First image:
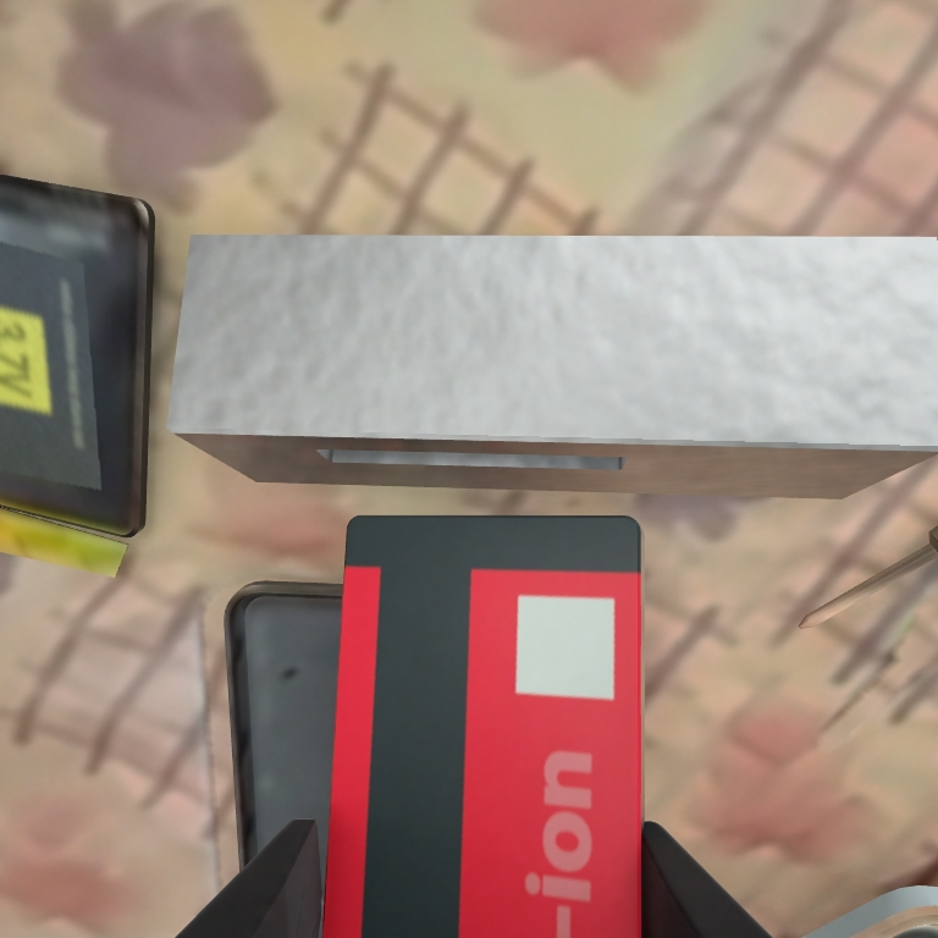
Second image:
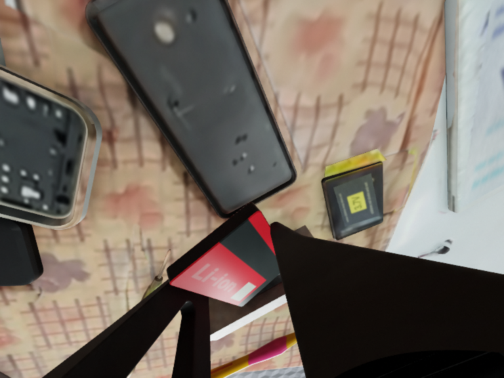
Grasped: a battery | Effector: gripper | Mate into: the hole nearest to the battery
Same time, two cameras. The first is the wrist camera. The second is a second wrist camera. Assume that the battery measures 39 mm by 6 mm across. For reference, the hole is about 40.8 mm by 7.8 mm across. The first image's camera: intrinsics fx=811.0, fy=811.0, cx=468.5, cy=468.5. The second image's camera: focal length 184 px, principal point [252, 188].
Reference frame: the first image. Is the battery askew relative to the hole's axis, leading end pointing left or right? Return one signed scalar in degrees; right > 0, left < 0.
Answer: -1

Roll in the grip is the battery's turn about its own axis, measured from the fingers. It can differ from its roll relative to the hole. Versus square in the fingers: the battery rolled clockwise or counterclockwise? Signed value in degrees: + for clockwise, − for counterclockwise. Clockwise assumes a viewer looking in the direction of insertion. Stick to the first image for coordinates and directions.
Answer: -17

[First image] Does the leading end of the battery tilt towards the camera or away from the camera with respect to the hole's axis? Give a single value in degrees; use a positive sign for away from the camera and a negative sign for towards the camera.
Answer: -2

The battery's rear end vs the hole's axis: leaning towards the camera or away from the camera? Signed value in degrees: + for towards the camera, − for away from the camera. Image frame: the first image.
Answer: -2

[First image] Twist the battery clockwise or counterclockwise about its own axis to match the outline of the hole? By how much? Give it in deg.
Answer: Clockwise, 12°

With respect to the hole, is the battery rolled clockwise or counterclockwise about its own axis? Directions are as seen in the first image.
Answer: Counterclockwise
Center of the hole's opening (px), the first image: [471, 459]
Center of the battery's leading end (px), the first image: [491, 517]
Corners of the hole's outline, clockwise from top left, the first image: [315, 449], [628, 457], [621, 470], [329, 462]
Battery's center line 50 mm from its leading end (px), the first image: [478, 928]
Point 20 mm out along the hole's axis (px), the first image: [464, 610]
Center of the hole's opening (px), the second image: [271, 279]
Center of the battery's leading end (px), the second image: [264, 280]
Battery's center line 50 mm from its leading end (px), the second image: [229, 252]
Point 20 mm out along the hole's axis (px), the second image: [263, 272]
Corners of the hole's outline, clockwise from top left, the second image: [241, 288], [296, 258], [303, 269], [246, 301]
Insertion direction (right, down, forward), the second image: [0.32, 0.56, 0.76]
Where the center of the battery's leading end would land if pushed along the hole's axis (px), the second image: [268, 282]
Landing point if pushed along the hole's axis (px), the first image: [493, 459]

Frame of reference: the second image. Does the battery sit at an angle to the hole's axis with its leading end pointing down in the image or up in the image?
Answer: Down

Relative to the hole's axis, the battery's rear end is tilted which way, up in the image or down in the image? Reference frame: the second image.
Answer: Up

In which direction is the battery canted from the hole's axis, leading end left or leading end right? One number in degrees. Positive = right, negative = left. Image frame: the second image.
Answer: 1
